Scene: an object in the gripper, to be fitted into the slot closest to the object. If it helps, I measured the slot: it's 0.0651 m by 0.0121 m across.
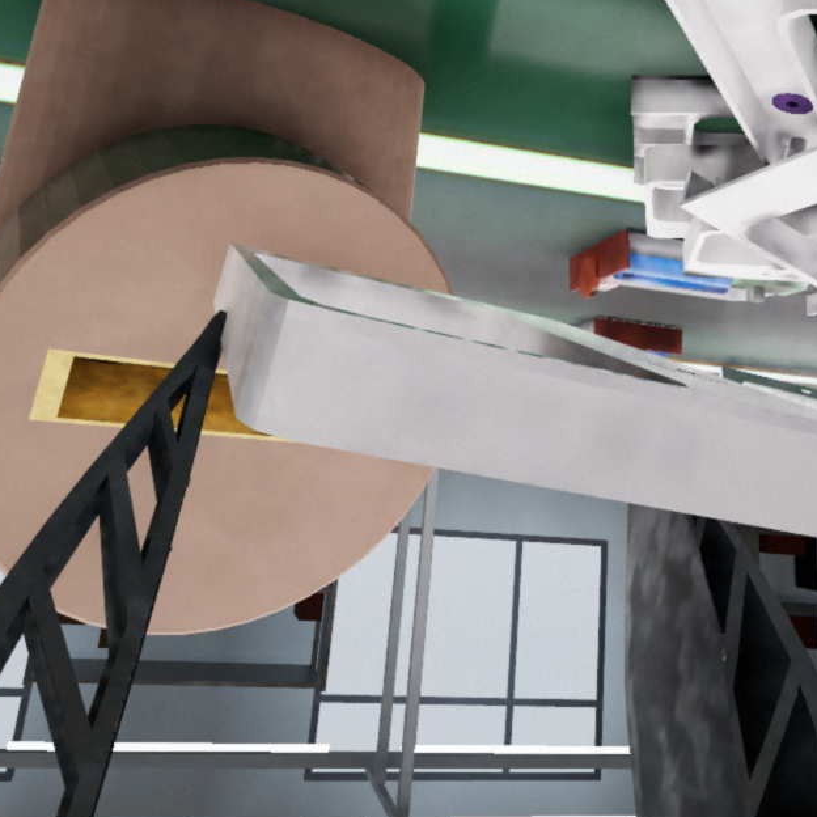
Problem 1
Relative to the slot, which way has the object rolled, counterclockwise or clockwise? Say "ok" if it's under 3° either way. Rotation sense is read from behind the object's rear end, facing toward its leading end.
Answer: ok
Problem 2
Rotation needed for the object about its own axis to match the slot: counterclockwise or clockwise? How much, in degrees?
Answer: Counterclockwise, 1°
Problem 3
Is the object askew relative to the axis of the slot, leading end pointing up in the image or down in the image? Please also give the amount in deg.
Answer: Down, 14°
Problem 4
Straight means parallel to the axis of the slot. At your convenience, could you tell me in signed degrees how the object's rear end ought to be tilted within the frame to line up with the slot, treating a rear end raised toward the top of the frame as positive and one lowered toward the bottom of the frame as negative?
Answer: -14°
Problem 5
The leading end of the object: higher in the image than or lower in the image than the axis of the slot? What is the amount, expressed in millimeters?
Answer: Higher, 23.6 mm
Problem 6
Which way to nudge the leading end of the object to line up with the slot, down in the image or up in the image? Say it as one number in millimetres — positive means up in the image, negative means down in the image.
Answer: -23.6
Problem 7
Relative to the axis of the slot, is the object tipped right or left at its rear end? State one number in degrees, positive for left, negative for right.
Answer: 8
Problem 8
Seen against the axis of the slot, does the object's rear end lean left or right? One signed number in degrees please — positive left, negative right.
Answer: 8
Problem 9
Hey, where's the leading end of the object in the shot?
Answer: (392, 311)
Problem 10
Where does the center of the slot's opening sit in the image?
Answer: (236, 404)
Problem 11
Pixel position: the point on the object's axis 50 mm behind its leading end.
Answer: (467, 354)
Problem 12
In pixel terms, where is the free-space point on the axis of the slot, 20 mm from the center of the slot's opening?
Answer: (259, 450)
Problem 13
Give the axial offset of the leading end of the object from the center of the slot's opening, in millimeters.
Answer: 22.9 mm
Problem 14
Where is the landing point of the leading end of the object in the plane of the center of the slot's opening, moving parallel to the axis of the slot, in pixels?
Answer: (353, 274)
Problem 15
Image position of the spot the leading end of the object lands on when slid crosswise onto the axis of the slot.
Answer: (263, 458)
